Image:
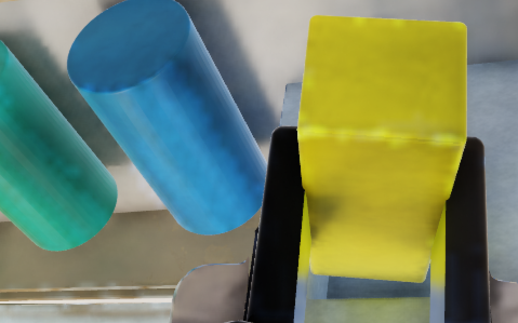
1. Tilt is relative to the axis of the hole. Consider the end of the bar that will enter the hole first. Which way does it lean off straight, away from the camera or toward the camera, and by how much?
Away from the camera, 13°
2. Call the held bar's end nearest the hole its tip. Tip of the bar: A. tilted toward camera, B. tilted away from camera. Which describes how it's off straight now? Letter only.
B
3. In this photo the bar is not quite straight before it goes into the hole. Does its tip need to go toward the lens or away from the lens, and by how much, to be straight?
Toward the lens, 13°
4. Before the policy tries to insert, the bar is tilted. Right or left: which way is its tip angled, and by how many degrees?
Left, 10 degrees
